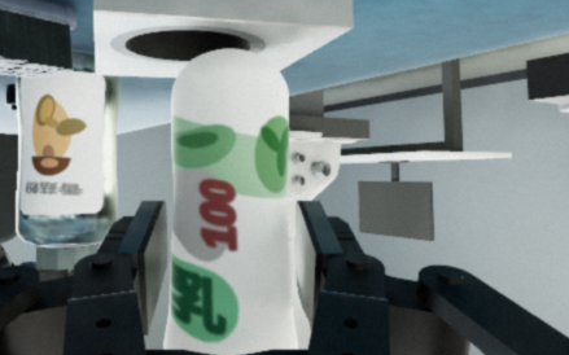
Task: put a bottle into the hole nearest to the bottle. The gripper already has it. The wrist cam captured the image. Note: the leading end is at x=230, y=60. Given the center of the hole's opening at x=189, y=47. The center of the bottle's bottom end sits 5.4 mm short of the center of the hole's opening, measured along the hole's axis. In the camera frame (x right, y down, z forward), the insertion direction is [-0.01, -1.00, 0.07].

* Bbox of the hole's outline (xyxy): [124, 30, 251, 60]
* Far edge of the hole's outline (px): x=191, y=61
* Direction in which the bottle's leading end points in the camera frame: [-0.01, -0.96, 0.29]
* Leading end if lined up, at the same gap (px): x=189, y=63
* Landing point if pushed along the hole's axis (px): x=229, y=44

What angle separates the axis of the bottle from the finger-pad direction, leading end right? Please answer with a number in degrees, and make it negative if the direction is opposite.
-0.4

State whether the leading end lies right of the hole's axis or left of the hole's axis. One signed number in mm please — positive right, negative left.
13

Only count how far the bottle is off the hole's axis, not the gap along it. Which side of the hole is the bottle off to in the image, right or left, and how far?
Right, 13 mm

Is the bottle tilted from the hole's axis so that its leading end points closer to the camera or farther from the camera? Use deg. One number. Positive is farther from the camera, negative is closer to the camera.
12.9

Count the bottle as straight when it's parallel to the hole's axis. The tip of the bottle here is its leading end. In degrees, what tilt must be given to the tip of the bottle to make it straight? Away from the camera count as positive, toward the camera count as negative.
-12.9°
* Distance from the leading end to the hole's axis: 14 mm
